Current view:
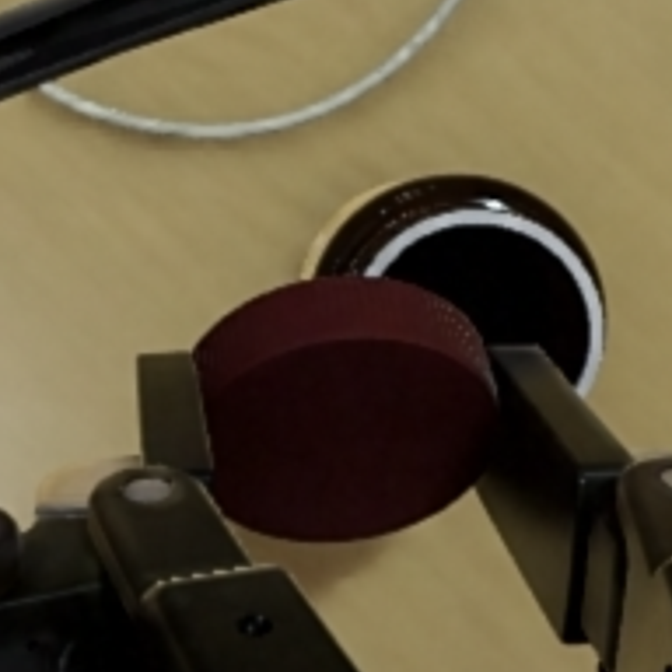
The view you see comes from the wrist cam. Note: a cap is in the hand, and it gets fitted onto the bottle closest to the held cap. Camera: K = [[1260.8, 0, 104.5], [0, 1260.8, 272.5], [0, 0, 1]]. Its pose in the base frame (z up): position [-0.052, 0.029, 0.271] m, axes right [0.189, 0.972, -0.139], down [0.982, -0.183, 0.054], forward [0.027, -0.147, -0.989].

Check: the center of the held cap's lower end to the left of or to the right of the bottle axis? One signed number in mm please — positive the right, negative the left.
-21
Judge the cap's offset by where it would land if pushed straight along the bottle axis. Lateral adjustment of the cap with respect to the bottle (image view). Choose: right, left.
Right
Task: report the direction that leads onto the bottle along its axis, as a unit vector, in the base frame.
[0.00, 0.00, -1.00]
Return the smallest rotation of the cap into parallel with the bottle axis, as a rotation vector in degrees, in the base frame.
[0, -39, 0]
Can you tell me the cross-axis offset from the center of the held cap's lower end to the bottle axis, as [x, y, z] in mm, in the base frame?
[-2.2, 21.5, 0.0]
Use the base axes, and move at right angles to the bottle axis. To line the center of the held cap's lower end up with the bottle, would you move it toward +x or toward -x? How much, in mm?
-x, 2 mm
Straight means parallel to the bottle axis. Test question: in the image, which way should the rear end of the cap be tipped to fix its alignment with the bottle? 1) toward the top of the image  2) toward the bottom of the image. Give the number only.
1
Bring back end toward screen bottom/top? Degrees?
Toward screen top, 38.1°
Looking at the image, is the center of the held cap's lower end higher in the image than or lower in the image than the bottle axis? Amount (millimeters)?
lower, 6 mm
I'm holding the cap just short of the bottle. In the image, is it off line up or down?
down
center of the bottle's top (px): (475, 334)
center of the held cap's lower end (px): (330, 389)
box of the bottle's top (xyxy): [349, 210, 604, 456]
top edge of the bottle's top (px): (477, 209)
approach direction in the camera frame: [0.14, -0.05, 0.99]
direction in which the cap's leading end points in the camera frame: [-0.01, -0.66, 0.75]
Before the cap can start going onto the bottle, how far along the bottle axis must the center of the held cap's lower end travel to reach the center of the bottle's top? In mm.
Hard to tell when looking along the axis: about 6 to 25 mm. A look from the side would settle it.
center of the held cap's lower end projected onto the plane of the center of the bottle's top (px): (327, 375)
